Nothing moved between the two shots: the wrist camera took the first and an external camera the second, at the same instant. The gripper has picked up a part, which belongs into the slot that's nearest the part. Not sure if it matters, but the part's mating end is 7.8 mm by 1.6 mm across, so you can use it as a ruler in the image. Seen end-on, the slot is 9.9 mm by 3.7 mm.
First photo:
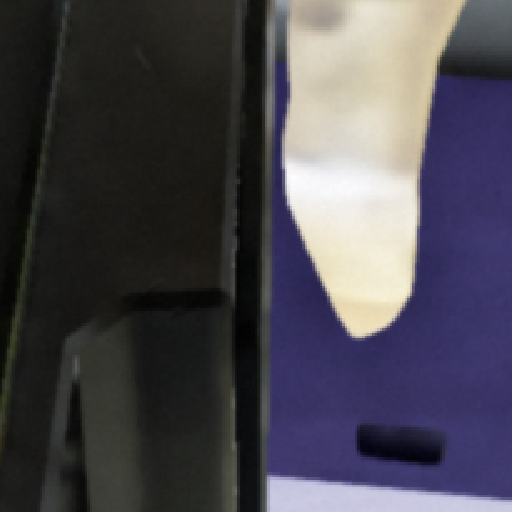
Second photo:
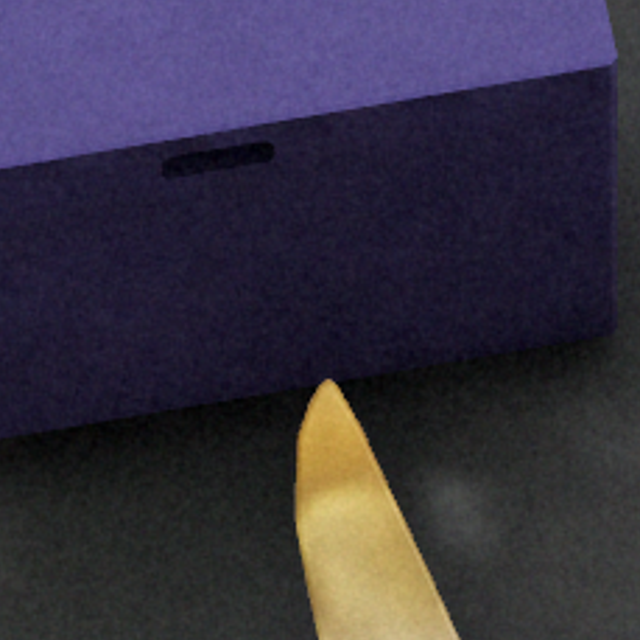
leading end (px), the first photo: (359, 335)
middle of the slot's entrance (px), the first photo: (401, 444)
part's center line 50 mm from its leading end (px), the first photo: (379, 95)
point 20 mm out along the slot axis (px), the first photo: (415, 381)
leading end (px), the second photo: (323, 377)
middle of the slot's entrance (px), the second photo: (217, 159)
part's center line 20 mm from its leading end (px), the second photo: (366, 596)
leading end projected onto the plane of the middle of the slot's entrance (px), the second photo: (286, 171)
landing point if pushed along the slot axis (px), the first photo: (350, 400)
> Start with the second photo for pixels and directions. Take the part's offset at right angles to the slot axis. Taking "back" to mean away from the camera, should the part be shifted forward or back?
forward
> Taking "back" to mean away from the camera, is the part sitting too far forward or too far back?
too far back
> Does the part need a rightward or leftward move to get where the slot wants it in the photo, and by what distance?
Leftward, 5.6 mm
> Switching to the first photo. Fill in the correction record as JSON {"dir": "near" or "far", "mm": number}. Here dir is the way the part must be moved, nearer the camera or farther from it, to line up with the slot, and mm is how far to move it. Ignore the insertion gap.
{"dir": "near", "mm": 3.2}
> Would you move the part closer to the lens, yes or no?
Yes
